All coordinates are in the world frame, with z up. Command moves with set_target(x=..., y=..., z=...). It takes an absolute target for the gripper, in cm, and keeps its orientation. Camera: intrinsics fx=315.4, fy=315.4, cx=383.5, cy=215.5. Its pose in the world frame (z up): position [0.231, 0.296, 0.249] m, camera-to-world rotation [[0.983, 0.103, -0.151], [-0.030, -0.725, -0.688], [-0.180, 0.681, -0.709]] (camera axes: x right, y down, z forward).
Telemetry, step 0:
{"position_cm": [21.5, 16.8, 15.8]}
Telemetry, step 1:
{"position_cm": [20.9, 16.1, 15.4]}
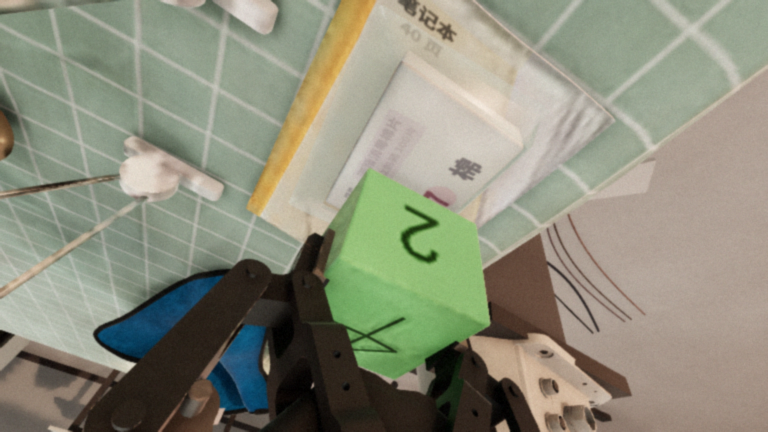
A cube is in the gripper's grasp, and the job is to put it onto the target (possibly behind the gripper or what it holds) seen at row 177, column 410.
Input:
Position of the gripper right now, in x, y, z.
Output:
[20.9, 16.1, 15.4]
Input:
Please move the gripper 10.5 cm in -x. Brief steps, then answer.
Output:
Now at [20.9, 16.1, 15.4]
Move by [-10.5, 0.0, 0.0]
x: 20.9 - 10.5 = 10.4
y: 16.1 + 0.0 = 16.1
z: 15.4 + 0.0 = 15.4
Final answer: set_target(x=10.4, y=16.1, z=15.4)
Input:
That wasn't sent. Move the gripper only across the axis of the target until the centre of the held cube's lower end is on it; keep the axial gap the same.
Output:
set_target(x=21.8, y=18.9, z=15.4)
